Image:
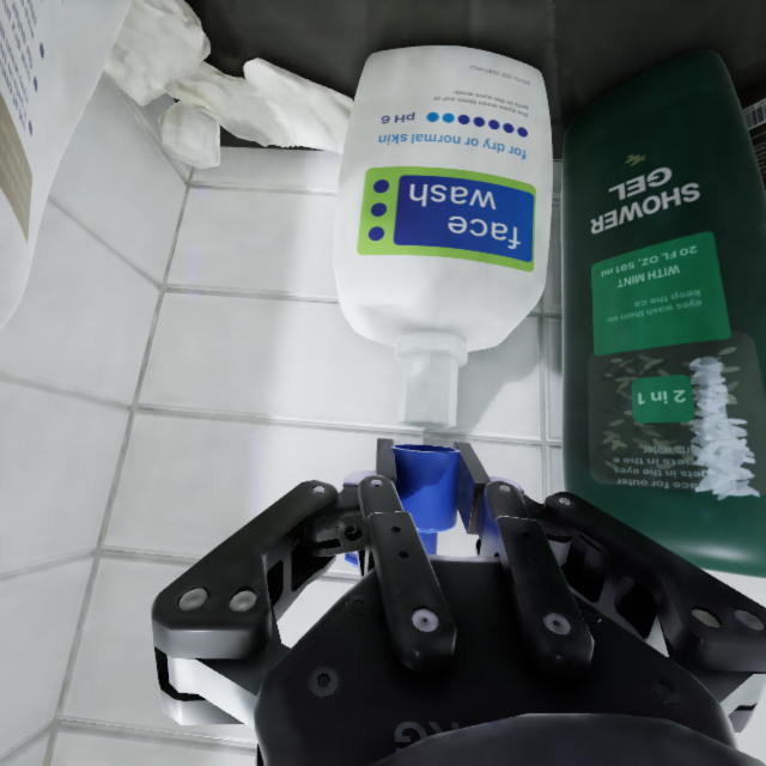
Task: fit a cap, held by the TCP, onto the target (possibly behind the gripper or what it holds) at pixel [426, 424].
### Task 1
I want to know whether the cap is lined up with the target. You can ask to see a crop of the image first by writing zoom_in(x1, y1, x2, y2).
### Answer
zoom_in(330, 390, 490, 550)
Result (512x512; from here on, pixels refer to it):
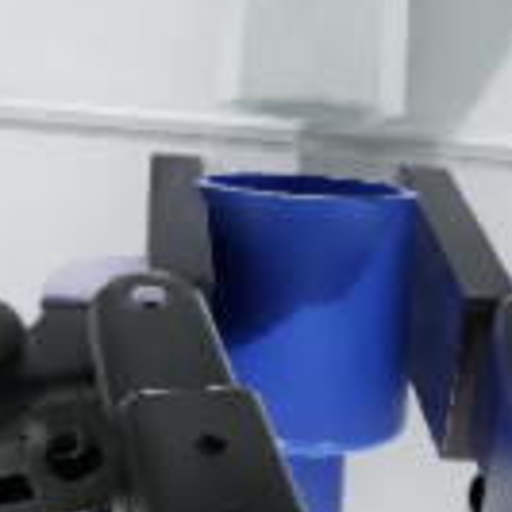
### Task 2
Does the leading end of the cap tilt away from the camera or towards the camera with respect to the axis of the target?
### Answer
towards
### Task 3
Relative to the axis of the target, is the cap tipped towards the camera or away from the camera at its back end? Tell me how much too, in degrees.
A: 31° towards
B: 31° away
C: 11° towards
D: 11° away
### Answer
D
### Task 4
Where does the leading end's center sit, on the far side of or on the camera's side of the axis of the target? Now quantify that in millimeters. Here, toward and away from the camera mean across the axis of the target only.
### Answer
Can't tell exactly from this view: somewhere between 12.0 mm to the camera's side and 3.0 mm to the far side. I'd look again from closer, or from another side.
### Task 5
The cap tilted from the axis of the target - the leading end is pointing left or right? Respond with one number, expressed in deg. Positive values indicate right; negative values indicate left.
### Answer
-1
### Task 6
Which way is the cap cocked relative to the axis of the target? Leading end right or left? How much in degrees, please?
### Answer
left, 1°
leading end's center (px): (304, 184)
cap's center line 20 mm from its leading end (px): (297, 336)
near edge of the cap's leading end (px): (303, 197)
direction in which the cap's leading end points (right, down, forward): [0.05, -1.00, 0.06]
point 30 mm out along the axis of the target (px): (295, 339)
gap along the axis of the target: 10.1 mm
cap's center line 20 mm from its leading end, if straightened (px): (294, 339)
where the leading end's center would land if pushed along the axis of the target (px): (308, 109)
